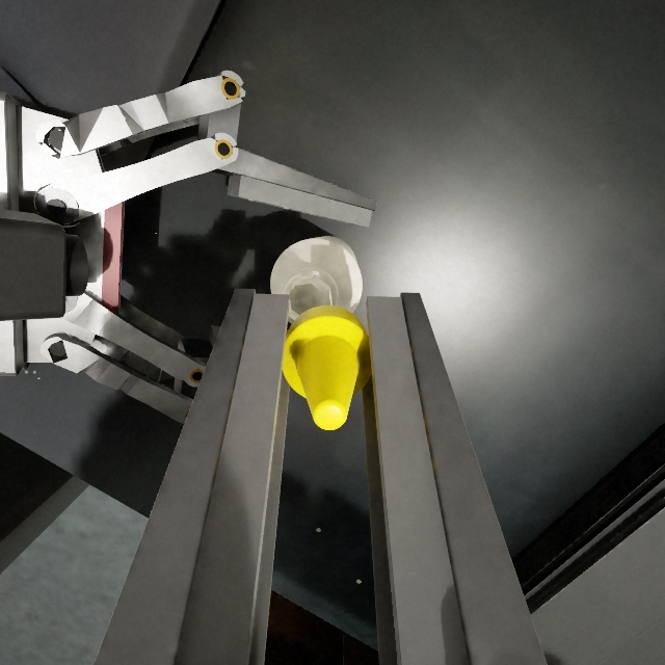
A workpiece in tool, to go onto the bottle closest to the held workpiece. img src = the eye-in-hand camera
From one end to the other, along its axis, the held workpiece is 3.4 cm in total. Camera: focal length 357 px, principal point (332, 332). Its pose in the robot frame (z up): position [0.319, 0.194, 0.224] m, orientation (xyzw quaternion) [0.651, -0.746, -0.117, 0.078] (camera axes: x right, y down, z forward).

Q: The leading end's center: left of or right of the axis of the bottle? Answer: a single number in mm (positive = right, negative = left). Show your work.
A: Leading end at (327, 344), bottle at (305, 304)
Gap along the axis ≈ 19.1 mm
Pushed straight on, it lands at (330, 324)
Its miss has a component of 24.7 px right
Scale that way ≈ 3.42 px/mm
Offset = 24.7 / 3.42 = 7.2 mm
Final answer: 7.2
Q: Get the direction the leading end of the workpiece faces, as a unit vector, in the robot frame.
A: [0.02, 0.06, -1.00]
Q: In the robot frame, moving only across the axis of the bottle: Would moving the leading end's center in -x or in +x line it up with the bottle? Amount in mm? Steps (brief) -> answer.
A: Move right ≈ -7.2 mm, along [-0.14, -0.99, 0.00]
Move down in the image ≈ -6.0 mm, along [-0.99, 0.14, 0.00]
x: -7.2 × -0.14 + -6.0 × -0.99 = 6.9 mm
Final answer: 6.9 mm +x
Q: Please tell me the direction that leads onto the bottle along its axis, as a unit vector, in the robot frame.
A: [0.00, 0.00, -1.00]
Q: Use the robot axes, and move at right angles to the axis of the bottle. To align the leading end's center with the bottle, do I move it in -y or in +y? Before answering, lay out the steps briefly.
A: Move right ≈ -7.2 mm, along [-0.14, -0.99, 0.00]
Move down in the image ≈ -6.0 mm, along [-0.99, 0.14, 0.00]
y: -7.2 × -0.99 + -6.0 × 0.14 = 6.3 mm
Final answer: +y
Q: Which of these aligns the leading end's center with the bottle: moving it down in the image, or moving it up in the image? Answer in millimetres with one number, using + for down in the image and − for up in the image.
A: -6.0
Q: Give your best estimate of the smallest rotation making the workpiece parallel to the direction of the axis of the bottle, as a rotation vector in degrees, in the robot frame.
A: [-3, 1, 0]
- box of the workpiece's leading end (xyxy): [285, 304, 368, 382]
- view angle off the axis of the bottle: 13°
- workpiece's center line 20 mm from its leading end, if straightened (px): (321, 377)
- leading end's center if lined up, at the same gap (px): (296, 320)
